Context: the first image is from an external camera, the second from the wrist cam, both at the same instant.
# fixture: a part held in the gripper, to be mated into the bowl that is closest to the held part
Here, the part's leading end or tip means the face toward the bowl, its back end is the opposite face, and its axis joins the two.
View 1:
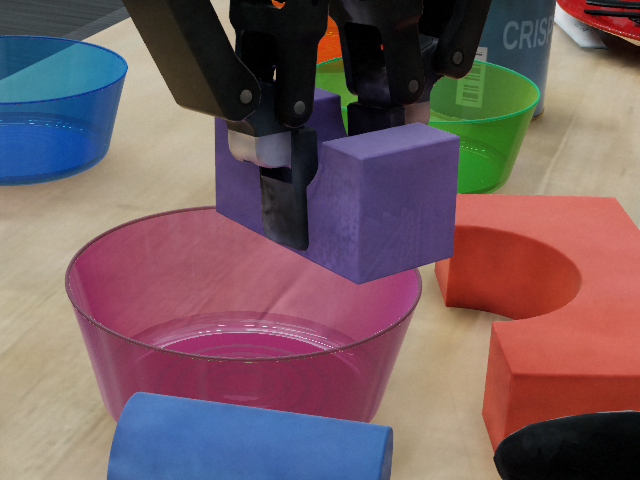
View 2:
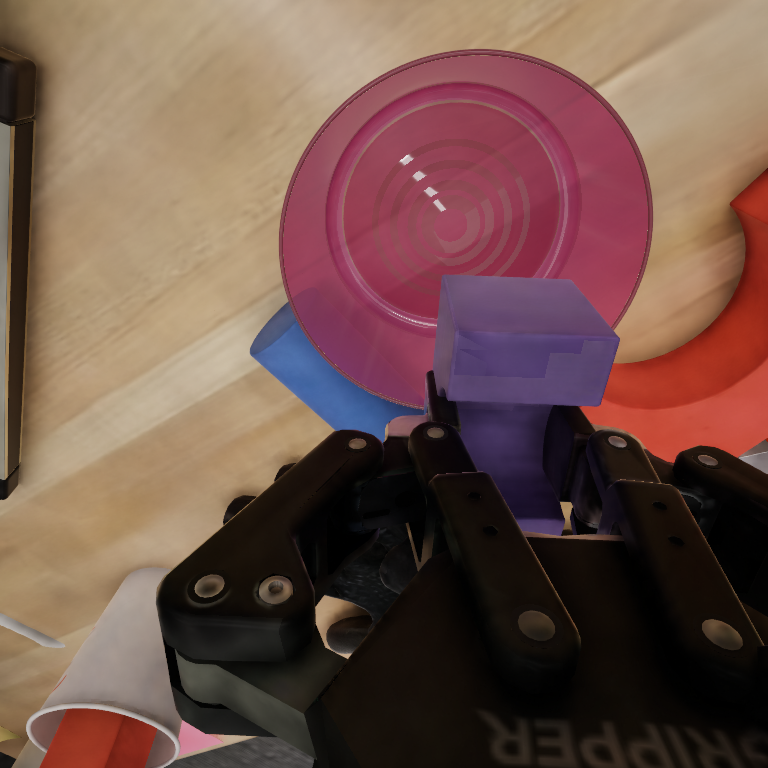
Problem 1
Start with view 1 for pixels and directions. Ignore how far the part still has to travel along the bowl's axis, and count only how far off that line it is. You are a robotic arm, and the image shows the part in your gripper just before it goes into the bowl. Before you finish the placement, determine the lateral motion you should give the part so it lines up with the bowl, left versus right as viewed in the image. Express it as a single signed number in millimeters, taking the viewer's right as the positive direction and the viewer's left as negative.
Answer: -26.9 mm
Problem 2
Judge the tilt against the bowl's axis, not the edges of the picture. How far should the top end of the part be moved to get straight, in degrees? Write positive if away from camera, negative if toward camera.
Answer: -2°
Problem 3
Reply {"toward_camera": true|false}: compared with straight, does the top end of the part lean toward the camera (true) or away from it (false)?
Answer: {"toward_camera": false}
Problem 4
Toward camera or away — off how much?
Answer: 19.4 mm toward the camera.
